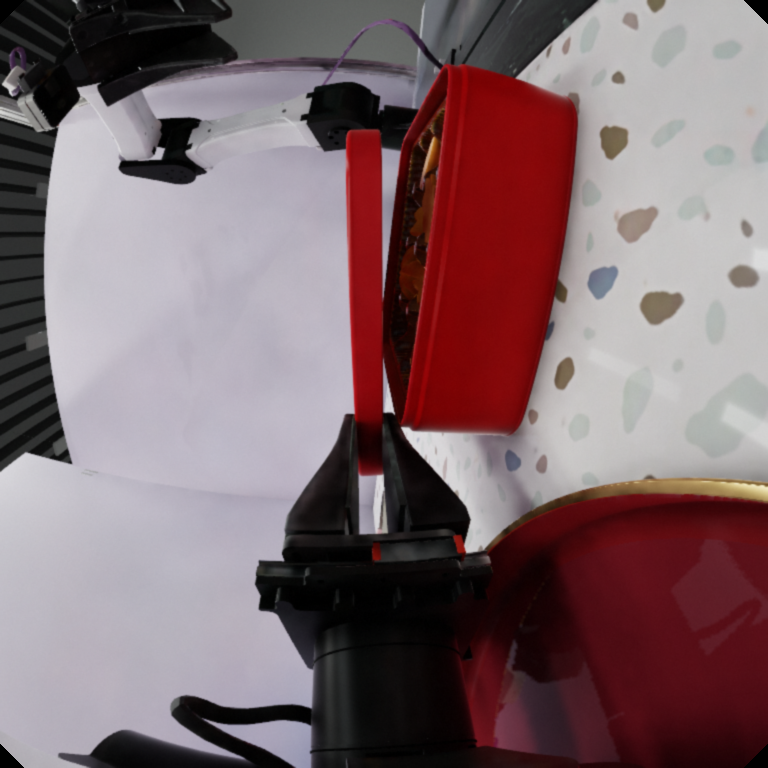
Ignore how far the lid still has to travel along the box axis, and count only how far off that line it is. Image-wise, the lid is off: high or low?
Low

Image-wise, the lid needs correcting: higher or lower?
Higher

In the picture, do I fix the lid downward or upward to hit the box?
Fix it upward in the picture.

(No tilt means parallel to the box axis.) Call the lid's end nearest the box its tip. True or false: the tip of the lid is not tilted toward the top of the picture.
False

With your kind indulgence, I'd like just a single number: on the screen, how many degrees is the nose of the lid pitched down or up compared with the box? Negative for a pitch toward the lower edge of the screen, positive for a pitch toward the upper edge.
+7°
